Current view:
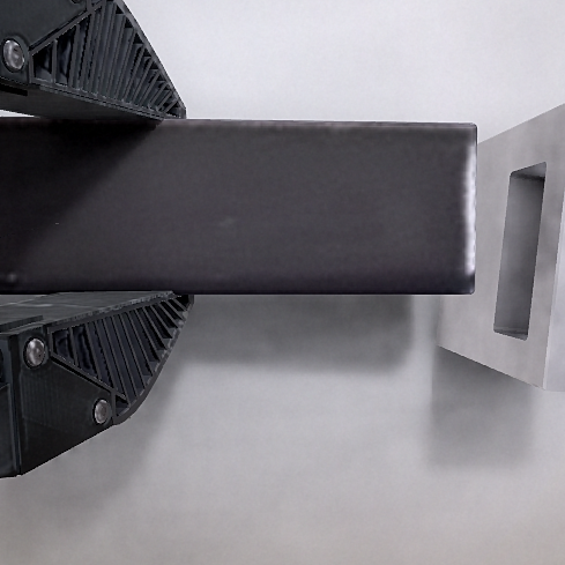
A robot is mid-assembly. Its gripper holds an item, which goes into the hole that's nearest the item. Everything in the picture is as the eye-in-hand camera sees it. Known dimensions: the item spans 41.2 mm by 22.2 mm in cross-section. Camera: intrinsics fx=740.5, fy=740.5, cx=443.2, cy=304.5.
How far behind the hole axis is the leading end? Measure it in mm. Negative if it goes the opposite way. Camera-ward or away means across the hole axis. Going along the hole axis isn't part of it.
4.9

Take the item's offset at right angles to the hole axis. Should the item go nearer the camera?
Yes

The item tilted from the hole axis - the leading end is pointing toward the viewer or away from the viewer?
Toward

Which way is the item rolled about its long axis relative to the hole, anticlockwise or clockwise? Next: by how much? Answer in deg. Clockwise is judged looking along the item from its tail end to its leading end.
Clockwise, 6 degrees

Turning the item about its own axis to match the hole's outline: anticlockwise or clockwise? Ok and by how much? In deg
Anticlockwise, 6 degrees

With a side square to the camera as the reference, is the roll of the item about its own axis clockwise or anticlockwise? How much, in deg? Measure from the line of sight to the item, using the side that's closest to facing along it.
Clockwise, 1 degree

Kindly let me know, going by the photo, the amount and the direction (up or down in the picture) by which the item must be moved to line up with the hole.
Down, 9.2 mm

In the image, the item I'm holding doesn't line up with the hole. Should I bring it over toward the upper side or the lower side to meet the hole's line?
lower

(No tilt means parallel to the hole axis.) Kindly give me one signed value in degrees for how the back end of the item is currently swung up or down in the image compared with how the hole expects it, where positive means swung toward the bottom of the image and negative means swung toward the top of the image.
+7°

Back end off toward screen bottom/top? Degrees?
Toward screen bottom, 7°
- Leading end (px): (472, 209)
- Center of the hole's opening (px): (518, 251)
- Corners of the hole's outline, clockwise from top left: (510, 172), (547, 160), (527, 341), (493, 331)
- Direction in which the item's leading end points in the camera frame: [1.00, 0.00, 0.06]
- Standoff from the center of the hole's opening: 12.1 mm
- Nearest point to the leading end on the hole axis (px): (473, 246)
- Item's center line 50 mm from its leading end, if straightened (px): (271, 181)
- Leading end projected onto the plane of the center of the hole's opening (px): (516, 215)
